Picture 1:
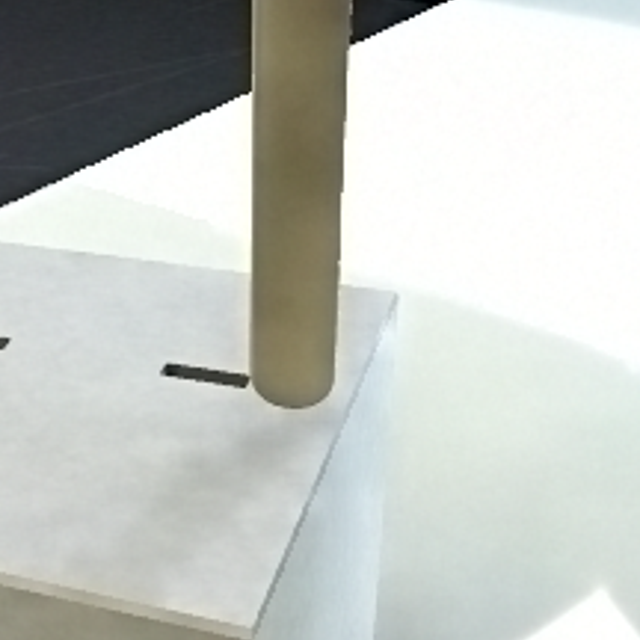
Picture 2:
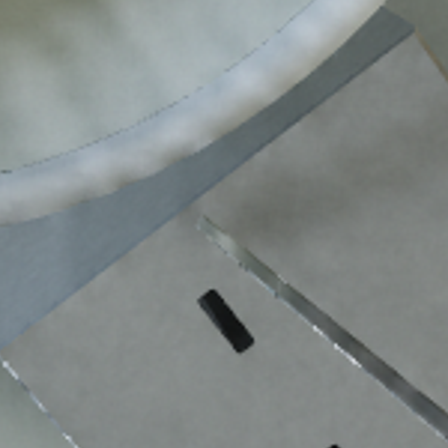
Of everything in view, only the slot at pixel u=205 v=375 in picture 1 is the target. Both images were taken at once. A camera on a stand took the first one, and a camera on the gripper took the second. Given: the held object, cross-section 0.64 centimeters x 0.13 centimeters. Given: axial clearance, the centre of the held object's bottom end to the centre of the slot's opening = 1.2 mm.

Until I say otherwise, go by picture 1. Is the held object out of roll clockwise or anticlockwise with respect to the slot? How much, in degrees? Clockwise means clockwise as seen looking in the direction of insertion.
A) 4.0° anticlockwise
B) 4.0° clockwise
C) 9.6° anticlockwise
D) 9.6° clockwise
C
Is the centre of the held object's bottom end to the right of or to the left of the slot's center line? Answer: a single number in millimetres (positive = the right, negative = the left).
7
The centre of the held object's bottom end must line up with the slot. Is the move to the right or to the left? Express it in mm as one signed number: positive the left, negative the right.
7
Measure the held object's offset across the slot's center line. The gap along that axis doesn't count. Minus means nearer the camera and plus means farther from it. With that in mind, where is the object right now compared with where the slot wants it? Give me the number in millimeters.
-6 mm
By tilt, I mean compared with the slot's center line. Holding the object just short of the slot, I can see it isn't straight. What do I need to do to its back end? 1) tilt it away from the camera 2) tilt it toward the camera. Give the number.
1
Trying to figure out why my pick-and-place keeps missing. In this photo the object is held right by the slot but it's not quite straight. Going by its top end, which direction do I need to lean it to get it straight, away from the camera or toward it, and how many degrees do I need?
Away from the camera, 4.8°
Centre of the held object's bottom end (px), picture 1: (291, 405)
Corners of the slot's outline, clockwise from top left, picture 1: (166, 362), (252, 375), (245, 388), (158, 374)
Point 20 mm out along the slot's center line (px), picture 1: (208, 154)
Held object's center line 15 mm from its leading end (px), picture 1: (295, 242)
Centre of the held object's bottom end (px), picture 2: (216, 235)
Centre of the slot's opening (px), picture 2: (226, 321)
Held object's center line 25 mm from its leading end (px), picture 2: (292, 299)
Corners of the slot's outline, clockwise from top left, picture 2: (195, 300), (213, 287), (256, 341), (238, 355)
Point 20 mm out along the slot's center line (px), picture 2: (270, 391)
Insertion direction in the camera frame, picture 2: [-0.20, -0.30, 0.93]
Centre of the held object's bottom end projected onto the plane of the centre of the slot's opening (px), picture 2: (214, 232)
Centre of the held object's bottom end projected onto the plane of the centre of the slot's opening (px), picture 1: (290, 417)
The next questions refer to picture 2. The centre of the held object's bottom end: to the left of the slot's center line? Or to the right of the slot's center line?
Left
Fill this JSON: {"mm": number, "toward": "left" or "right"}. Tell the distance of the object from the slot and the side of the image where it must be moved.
{"mm": 1, "toward": "right"}
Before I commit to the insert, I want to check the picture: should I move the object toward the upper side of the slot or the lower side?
Move it toward the lower side in the picture.
